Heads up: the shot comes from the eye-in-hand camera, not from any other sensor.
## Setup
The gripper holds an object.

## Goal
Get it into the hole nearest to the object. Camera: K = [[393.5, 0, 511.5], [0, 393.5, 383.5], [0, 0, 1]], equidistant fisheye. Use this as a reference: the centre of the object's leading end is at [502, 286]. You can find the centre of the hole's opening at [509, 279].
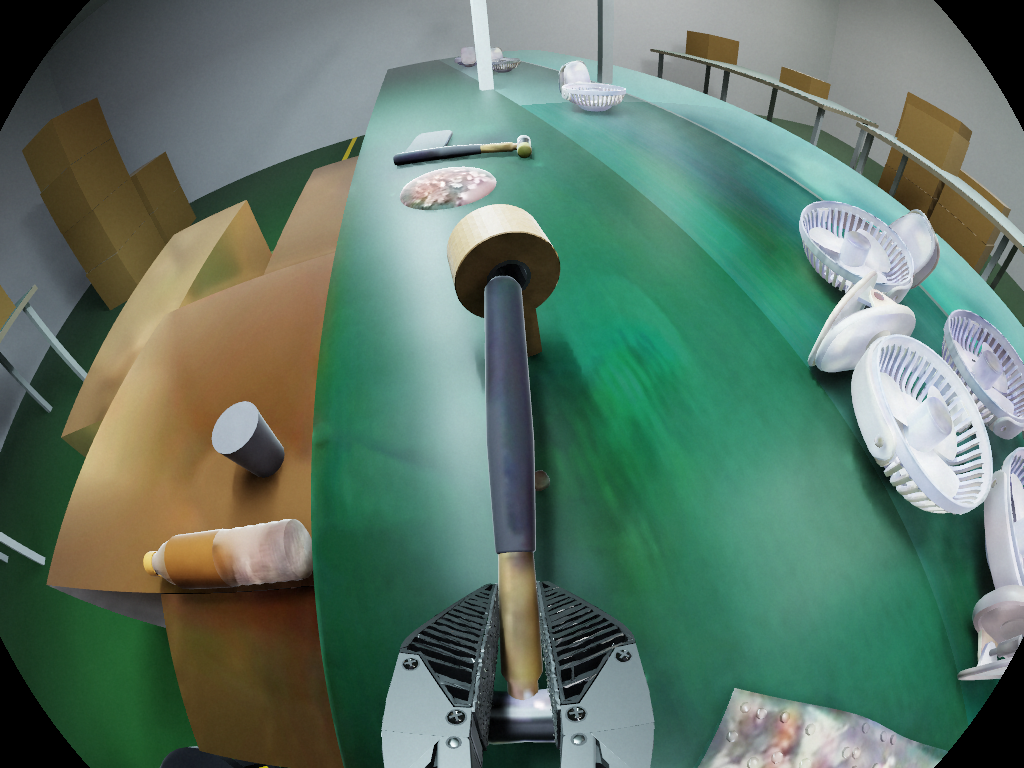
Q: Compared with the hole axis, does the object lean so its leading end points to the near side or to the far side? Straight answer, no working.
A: near side

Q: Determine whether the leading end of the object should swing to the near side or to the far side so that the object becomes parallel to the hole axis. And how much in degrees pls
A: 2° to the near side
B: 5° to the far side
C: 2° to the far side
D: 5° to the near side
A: B

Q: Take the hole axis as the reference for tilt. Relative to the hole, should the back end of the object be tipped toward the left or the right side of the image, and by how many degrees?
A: Toward the right side, 14 degrees

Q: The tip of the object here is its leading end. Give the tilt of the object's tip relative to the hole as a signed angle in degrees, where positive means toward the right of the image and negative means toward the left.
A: +14°

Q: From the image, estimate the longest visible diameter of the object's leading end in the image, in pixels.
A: 33 px

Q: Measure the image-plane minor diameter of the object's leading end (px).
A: 23 px

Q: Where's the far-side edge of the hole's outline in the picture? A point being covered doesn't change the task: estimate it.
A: [514, 292]

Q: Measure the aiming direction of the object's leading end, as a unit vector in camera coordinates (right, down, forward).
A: [-0.05, -0.86, 0.51]

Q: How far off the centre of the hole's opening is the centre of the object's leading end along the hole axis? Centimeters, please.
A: 0.51 cm

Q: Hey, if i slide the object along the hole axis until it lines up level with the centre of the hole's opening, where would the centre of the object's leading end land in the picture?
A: [500, 281]

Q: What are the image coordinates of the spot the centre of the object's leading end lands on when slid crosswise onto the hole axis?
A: [511, 284]

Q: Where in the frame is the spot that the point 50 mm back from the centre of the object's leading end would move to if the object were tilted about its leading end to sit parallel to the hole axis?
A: [526, 345]
